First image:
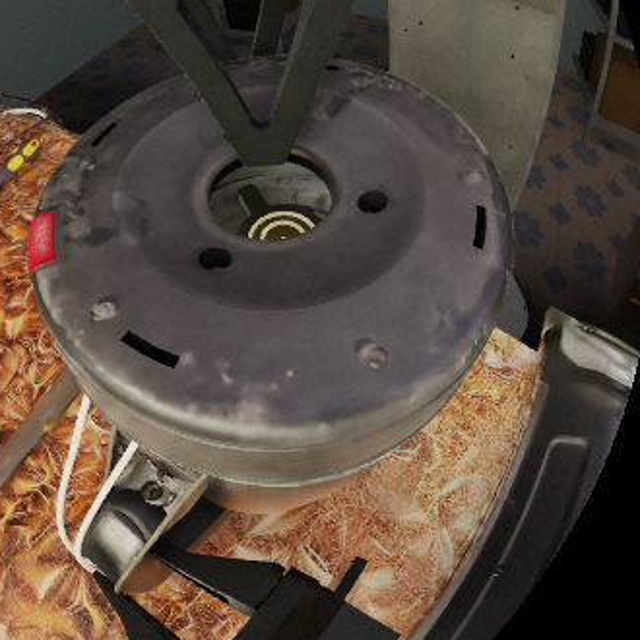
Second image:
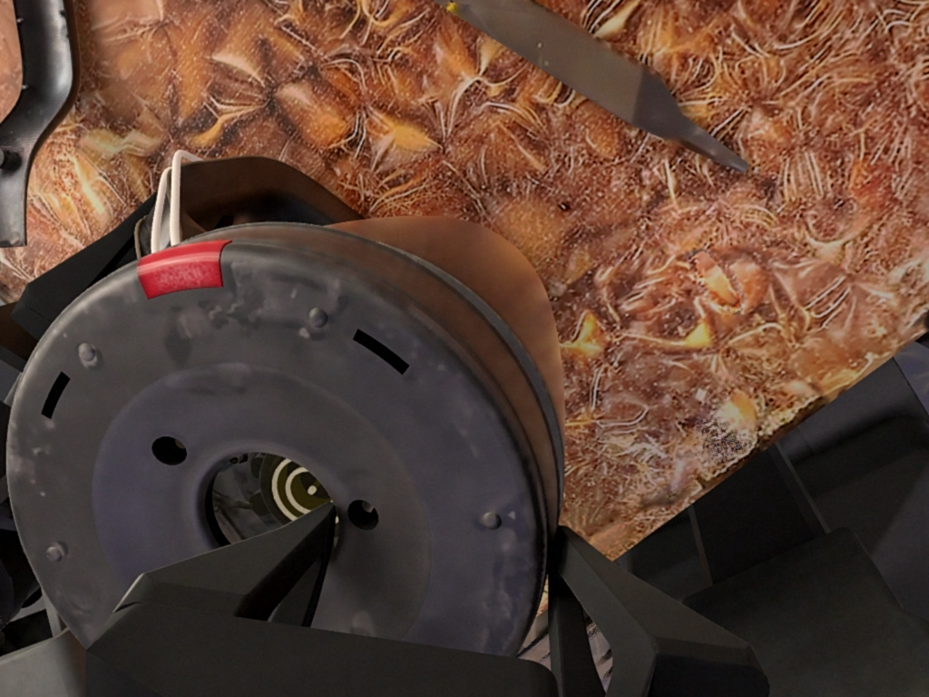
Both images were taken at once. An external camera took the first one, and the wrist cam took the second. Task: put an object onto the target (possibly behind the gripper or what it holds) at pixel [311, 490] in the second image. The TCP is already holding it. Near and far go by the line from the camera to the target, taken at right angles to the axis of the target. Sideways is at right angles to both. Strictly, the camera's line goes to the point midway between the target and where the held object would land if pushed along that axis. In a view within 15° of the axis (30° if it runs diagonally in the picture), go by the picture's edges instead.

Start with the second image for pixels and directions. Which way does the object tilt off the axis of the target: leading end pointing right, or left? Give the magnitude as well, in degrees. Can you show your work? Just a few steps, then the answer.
Leading end at (301, 481)
20 mm back along its center line: (272, 515)
If it were straight, that would be at (272, 515)
The difference has a component of 0.2 px right
At about 3.67 px/mm, that's 0.2 / 3.67 = 0.1 mm
Its back end leans asin(0.1 / 20) = 0° that way
Answer: 0°

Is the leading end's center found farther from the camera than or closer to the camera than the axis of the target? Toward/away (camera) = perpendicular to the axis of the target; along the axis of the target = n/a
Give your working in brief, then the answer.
The second image: leading end at (301, 481), target at (311, 490)
The first image: leading end at (271, 239), target at (283, 240)
Let g be the gap along the axis, d the offset away from the second image's camera, and s the offset to the right in the second image
s ≈ -4.1 mm
In the second image it looks -0.2 mm out along the axis: 0.59 g + 0.81 d + 0.01 s = -0.2
In the first image it looks 0.3 mm out along the axis: 0.66 g - 0.33 d + 0.68 s = 0.3
Solving: g = 3.4 mm, d = -2.6 mm
Answer: Closer

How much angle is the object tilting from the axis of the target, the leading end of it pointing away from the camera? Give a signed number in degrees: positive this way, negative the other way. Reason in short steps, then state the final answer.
If it were straight, the object would be seen about 36° from end-on
It's seen about 36° from end-on
Its back end leans 36 - 36 = 0°
Answer: 0
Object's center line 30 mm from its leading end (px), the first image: (268, 167)
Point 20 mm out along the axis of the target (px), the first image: (283, 196)
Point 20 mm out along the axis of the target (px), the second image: (283, 524)
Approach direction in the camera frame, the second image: [0.18, -0.29, 0.94]
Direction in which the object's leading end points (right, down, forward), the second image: [0.17, -0.28, 0.94]
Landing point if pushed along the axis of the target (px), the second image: (305, 476)
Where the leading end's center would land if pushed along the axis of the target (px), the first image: (271, 245)

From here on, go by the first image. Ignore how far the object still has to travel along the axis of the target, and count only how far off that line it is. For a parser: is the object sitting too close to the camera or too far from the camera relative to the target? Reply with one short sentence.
It is too close to the camera.
